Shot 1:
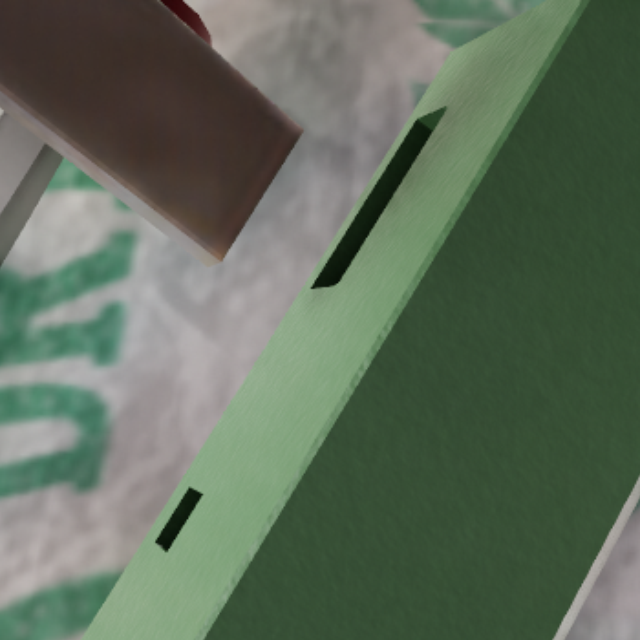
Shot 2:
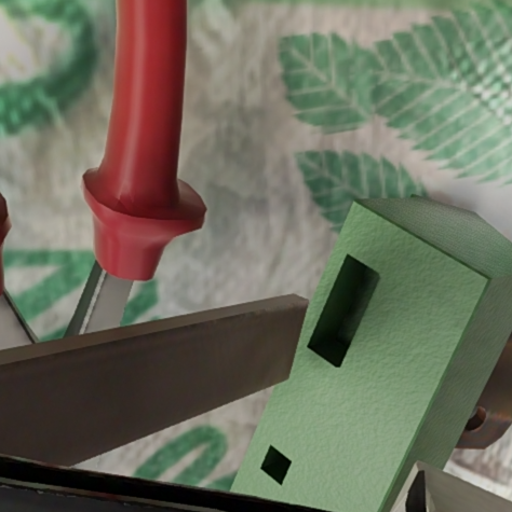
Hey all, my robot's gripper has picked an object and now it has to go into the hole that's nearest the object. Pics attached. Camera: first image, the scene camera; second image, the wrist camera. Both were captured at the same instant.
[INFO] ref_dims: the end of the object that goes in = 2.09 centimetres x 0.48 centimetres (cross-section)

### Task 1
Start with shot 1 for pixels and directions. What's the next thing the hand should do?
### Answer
Tilt the object's tail end 4 degrees down in the image and 5 degrees farther from the camera, pivoting on its leading end. Twist it 10 degrees clockwise, as seen from its tail end. Move the object 9 mm up in the image. Then slide it straight in.
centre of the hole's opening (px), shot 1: (379,197)
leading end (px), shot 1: (259,198)
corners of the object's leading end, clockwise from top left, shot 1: (291,139), (309,131), (223,262), (207,267)
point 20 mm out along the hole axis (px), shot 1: (246,100)
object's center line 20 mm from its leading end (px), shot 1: (127,90)
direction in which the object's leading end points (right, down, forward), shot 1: [0.70, 0.58, 0.41]
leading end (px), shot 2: (291,337)
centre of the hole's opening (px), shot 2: (343,311)
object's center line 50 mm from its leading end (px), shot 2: (169,374)
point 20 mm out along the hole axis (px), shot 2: (297,321)
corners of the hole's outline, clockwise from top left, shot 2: (347,253), (381,274), (339,369), (306,346)
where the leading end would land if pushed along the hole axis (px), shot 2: (318,330)
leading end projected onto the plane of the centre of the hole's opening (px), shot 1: (335,252)
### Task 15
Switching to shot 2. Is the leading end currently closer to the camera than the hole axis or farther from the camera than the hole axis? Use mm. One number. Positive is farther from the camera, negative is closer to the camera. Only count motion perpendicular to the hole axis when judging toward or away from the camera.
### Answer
8
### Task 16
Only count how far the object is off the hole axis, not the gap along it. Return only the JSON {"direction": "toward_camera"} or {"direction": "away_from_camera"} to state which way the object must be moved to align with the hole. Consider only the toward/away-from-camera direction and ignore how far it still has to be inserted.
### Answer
{"direction": "toward_camera"}
